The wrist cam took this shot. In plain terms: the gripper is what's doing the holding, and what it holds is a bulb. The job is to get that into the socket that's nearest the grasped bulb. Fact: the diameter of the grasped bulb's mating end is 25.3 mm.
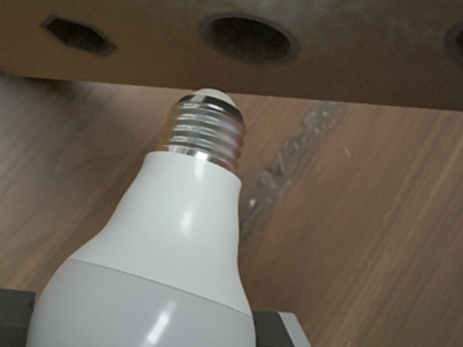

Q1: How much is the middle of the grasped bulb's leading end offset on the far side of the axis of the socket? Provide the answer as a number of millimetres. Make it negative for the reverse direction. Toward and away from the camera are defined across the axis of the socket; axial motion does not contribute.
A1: 6.8

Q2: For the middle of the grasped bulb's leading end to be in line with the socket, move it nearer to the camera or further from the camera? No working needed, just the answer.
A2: nearer

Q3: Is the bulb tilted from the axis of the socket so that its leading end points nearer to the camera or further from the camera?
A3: further

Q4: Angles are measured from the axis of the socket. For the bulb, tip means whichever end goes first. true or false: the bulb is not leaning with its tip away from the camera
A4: false
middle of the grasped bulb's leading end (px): [216, 91]
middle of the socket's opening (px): [248, 40]
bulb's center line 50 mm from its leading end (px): [171, 245]
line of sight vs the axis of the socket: 64°
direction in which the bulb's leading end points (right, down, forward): [0.28, -0.87, 0.39]

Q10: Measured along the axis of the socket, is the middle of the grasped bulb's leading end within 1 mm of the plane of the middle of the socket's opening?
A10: no
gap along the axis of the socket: 17.3 mm
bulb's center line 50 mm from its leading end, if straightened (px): [172, 247]
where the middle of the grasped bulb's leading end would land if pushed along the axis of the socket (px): [229, 44]
